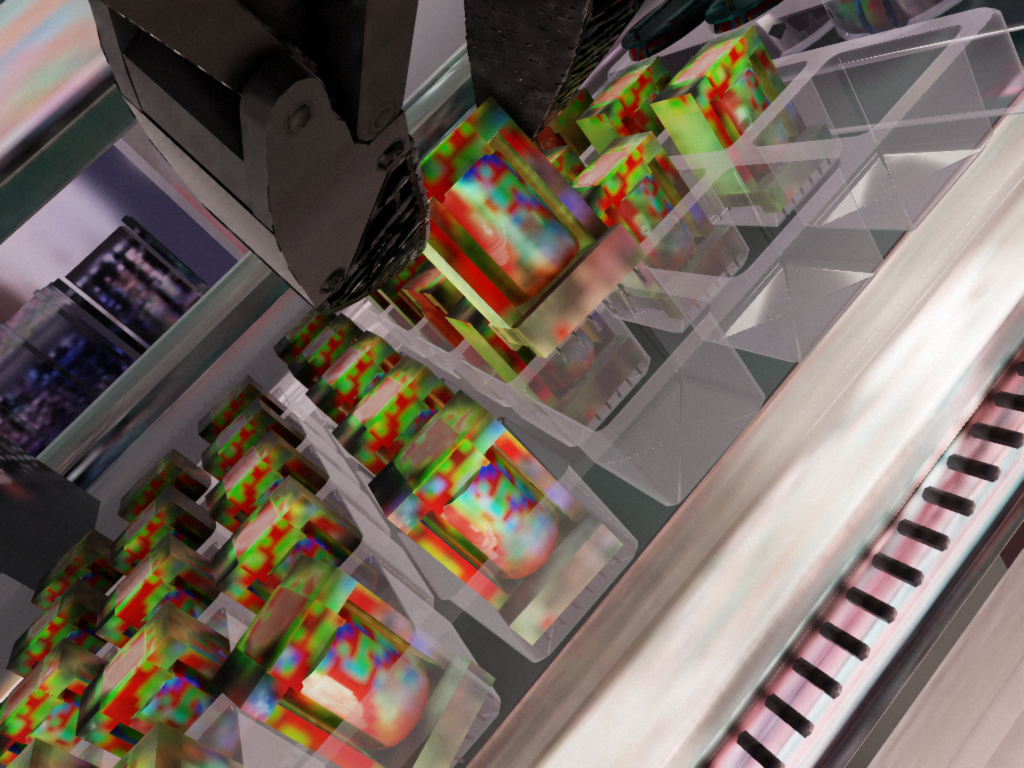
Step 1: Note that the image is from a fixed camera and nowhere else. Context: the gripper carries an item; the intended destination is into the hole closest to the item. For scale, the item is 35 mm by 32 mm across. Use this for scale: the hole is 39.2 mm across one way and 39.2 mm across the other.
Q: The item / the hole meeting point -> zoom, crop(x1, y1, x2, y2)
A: crop(350, 80, 810, 540)
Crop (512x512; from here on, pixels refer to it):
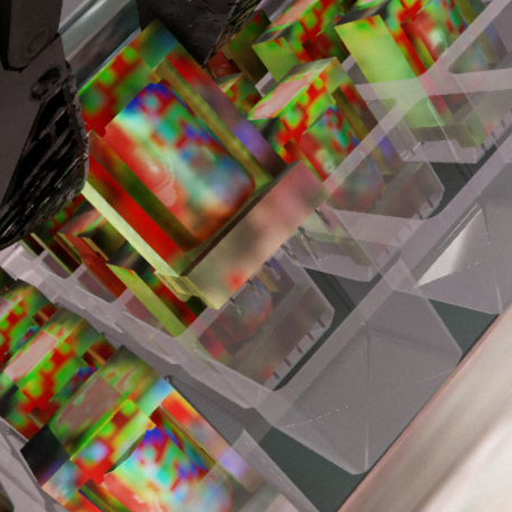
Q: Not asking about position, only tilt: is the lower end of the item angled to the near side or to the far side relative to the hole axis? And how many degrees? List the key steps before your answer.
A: If it were straight, the item would be seen about 63° from end-on
It's seen about 77° from end-on
Its top leans 77 - 63 = 14° to the far side, so its lower end points to the near side
Final answer: 14° to the near side
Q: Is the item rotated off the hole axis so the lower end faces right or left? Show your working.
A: Lower end at (263, 268)
50 mm back along its center line: (100, 93)
If it were straight, that would be at (114, 84)
The difference has a component of 17.1 px left
At about 5.15 px/mm, that's 17.1 / 5.15 = 3.3 mm
Its top leans asin(3.3 / 50) = 4° that way, so its lower end points right
Final answer: Right
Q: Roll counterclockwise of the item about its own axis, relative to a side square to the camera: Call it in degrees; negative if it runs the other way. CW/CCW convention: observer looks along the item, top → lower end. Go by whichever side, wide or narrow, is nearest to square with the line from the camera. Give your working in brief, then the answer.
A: Across its lower end, its midline runs from (222, 310) to (304, 226)
Square to the camera, that would run from (220, 309) to (308, 226)
So it's rolled about 13° counterclockwise
Final answer: +13
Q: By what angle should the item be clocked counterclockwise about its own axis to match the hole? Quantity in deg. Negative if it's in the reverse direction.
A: +4
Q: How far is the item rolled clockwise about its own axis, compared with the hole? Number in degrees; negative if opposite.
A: +4
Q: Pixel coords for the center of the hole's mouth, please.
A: (288, 302)
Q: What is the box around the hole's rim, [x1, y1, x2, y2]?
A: [189, 229, 407, 395]
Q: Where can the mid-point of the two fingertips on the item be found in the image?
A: (114, 126)
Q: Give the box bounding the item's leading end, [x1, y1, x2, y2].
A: [205, 223, 332, 316]
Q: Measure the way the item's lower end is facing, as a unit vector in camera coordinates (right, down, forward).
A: [0.69, 0.69, 0.22]
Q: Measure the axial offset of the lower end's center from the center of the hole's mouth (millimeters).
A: 10.6
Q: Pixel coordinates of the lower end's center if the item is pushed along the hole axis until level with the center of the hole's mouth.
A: (290, 301)
